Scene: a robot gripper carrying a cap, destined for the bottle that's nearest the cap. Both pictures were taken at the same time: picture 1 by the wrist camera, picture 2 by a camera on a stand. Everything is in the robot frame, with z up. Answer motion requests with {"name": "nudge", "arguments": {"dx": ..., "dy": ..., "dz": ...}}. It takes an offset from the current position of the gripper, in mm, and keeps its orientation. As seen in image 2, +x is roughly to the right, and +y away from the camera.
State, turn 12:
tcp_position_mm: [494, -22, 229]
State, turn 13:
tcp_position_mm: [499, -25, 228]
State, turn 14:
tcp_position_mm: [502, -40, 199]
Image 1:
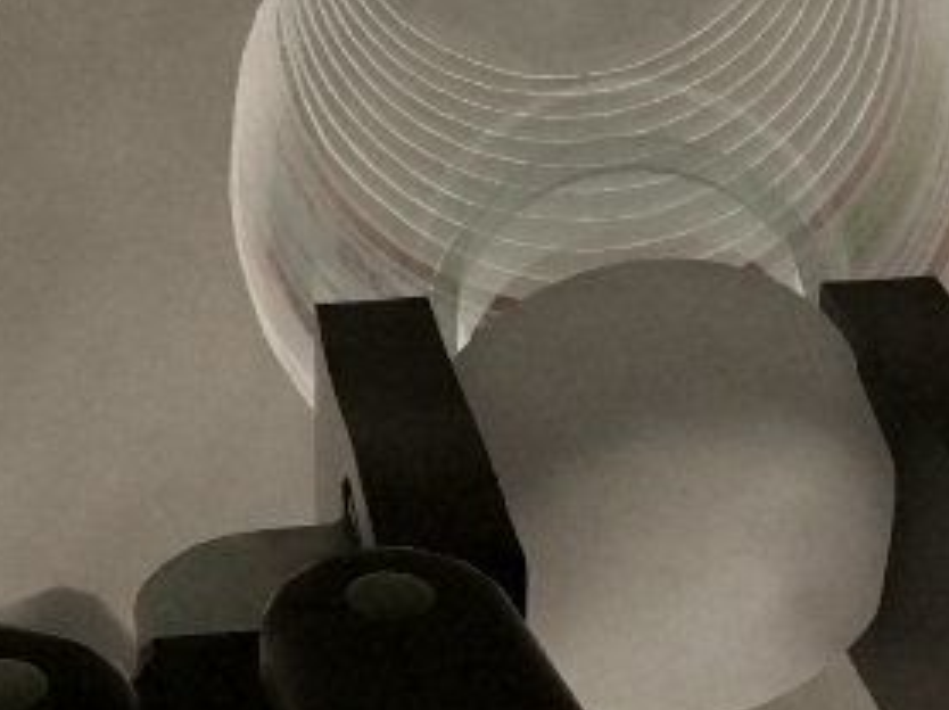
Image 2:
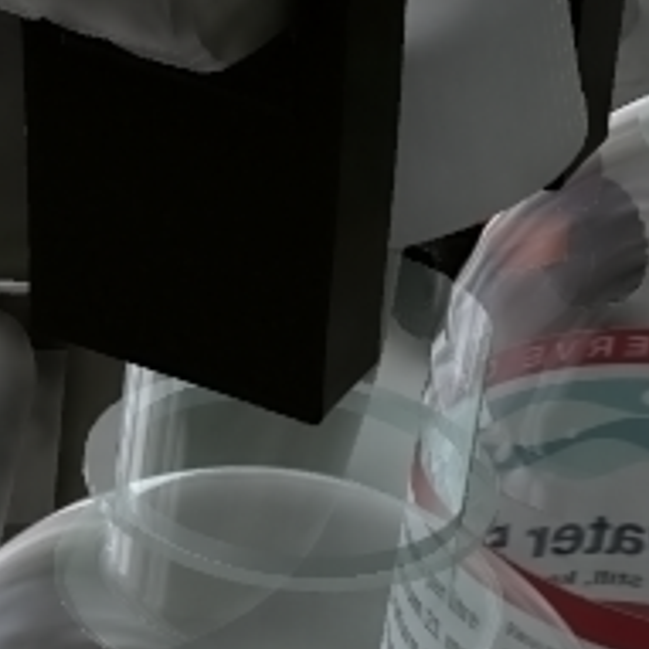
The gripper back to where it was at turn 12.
{"name": "nudge", "arguments": {"dx": -8, "dy": 18, "dz": 30}}
